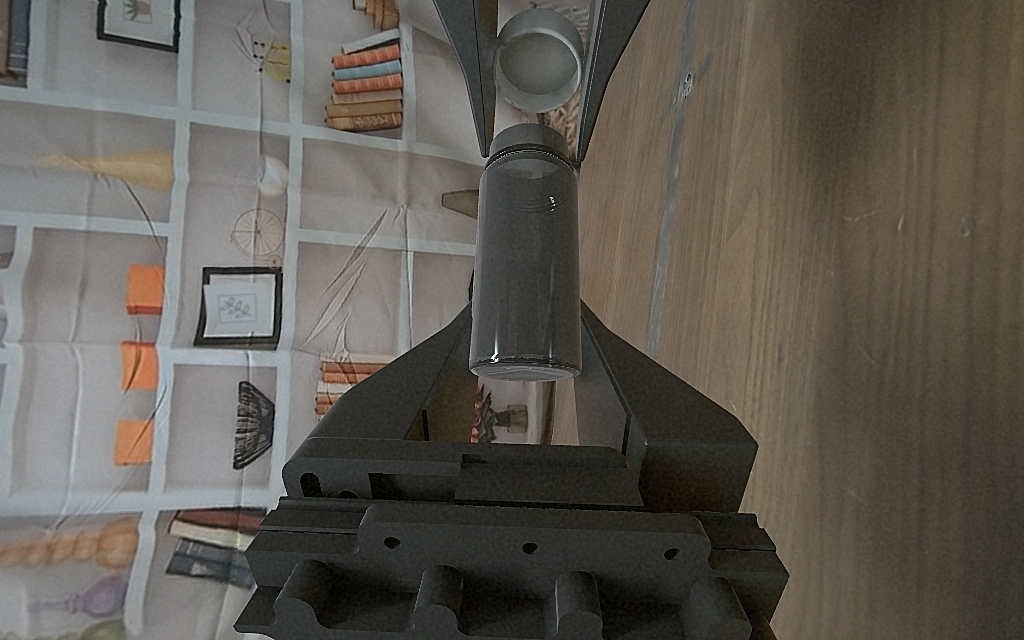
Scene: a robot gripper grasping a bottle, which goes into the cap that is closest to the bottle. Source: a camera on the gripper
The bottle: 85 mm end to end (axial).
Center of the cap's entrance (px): (536, 75)
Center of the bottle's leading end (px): (528, 153)
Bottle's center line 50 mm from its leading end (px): (526, 273)
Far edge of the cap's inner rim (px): (533, 110)
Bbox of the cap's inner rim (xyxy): [496, 33, 578, 110]
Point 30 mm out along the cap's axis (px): (530, 135)
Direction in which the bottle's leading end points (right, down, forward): [0.03, -0.96, 0.29]
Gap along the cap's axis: 31.0 mm
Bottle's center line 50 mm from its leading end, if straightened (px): (516, 270)
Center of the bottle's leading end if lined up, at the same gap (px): (529, 137)
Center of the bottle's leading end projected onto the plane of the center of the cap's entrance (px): (535, 93)
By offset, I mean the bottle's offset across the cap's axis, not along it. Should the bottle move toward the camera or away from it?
toward
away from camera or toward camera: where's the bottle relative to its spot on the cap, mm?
away from camera, 7.8 mm
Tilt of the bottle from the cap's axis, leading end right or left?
Left
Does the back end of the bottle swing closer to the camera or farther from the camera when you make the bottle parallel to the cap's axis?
Closer
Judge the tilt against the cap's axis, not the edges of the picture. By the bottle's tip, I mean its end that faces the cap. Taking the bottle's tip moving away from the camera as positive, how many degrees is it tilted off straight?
-2°
